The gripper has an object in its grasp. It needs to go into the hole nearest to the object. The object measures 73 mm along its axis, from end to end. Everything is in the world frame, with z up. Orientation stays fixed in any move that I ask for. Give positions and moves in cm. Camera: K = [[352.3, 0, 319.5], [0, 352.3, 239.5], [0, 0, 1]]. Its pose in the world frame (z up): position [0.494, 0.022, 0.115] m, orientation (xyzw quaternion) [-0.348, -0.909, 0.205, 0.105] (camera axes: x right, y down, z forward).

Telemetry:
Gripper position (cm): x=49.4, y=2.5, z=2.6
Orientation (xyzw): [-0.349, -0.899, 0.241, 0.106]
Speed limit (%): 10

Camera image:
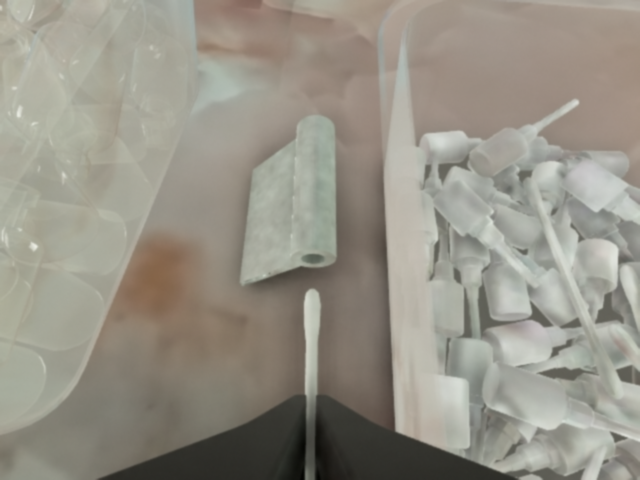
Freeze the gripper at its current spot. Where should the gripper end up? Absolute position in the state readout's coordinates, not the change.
x=49.4, y=2.5, z=2.6
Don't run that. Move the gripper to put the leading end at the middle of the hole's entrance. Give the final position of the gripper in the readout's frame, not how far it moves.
x=48.7, y=1.8, z=2.3
